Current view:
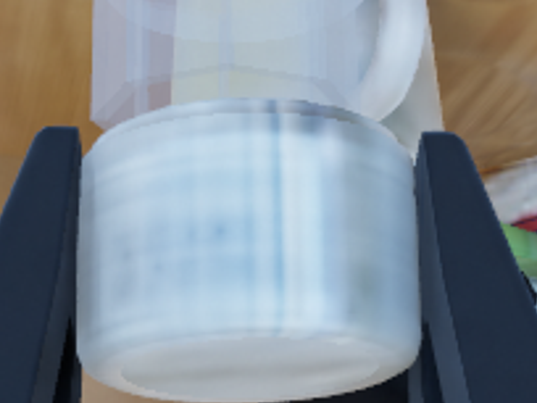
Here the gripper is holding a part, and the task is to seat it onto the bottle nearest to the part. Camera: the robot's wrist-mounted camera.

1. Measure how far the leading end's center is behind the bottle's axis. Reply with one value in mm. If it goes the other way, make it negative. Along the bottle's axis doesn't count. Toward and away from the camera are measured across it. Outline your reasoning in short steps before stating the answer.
Leading end at x=245, y=150, bottle at x=226, y=118
Gap along the axis ≈ 3.8 mm
Pushed straight on, it lands at x=244, y=110
Its miss has a component of 7.7 px toward the viewer
Scale that way ≈ 4.25 px/mm
Offset = 7.7 / 4.25 = 1.8 mm
Answer: -1.8
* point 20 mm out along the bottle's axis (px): x=229, y=338
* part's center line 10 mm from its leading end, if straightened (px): x=247, y=260
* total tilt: 1°
